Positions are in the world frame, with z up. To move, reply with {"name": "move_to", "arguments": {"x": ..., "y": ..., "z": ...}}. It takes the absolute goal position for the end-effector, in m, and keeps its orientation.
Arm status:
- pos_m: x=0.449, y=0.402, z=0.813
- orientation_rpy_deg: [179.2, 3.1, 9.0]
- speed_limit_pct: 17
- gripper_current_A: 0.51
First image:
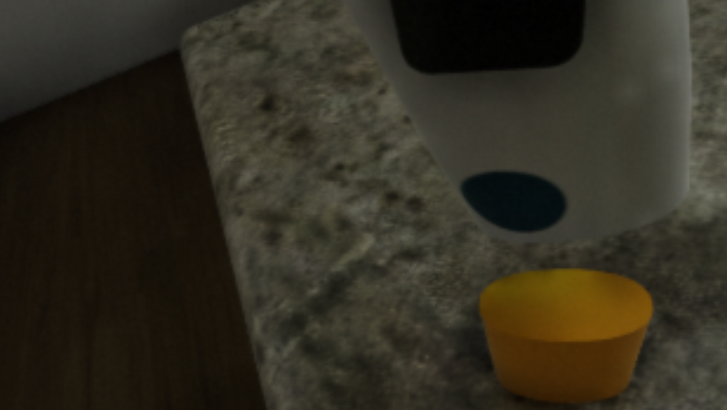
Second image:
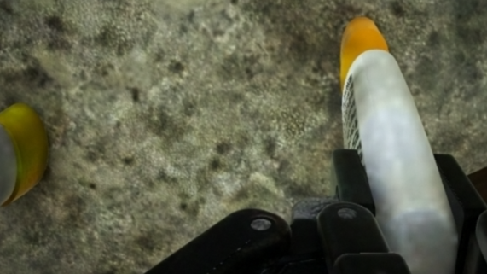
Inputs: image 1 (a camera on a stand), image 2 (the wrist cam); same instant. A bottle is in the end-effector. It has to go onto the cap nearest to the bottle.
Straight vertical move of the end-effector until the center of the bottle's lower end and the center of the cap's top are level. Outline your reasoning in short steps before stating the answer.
Now at x=0.449, y=0.402, z=0.813
Move by x=0.000, y=0.000, z=-0.036
x: 0.449 + 0.000 = 0.449
y: 0.402 + 0.000 = 0.402
z: 0.813 - 0.036 = 0.777
So: {"name": "move_to", "arguments": {"x": 0.449, "y": 0.402, "z": 0.777}}
